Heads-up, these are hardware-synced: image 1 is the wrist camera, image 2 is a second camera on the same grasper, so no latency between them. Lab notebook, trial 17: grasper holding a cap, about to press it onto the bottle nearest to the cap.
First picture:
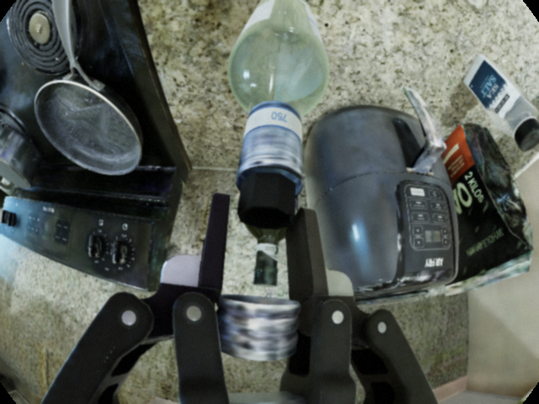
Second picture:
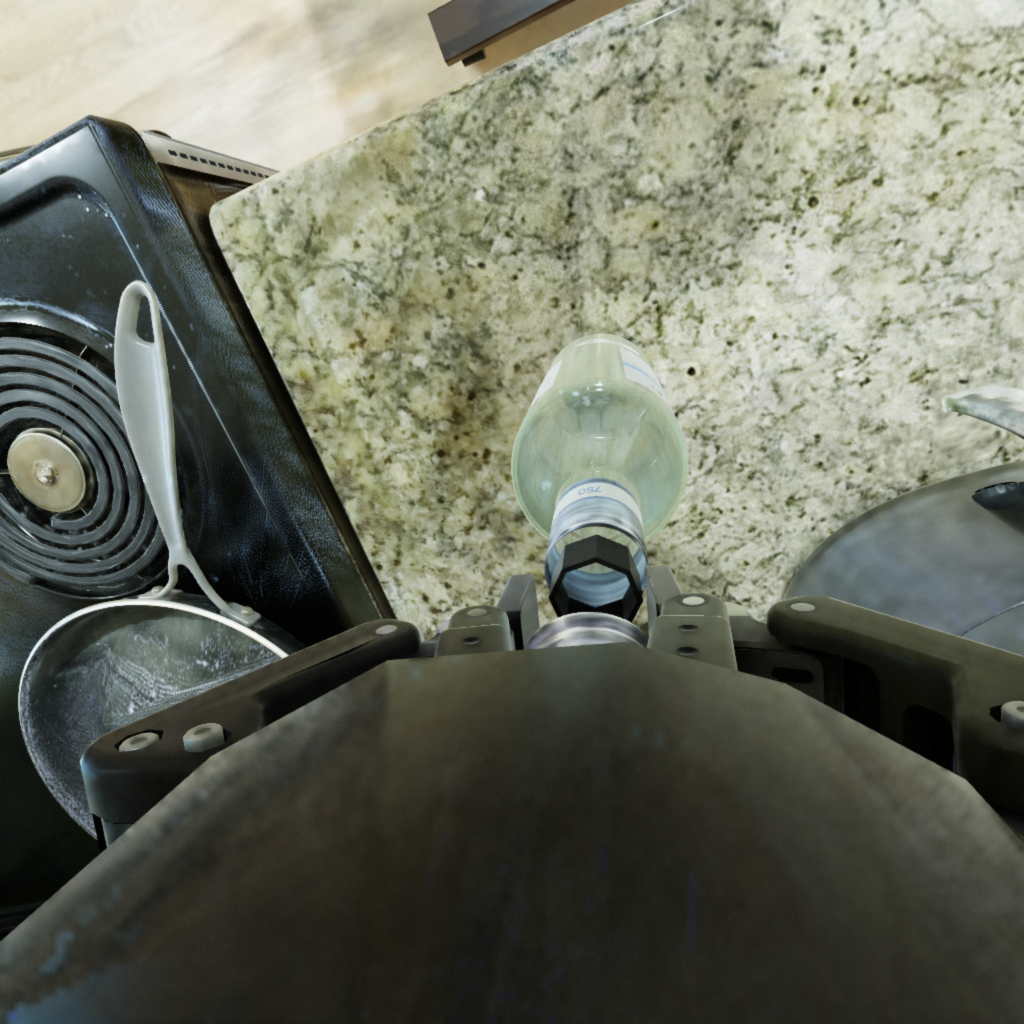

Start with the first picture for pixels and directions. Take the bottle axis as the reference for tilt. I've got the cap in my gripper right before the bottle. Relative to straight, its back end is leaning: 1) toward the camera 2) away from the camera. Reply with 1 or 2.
2

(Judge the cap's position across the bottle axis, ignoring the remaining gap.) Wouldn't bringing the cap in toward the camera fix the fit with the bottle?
No
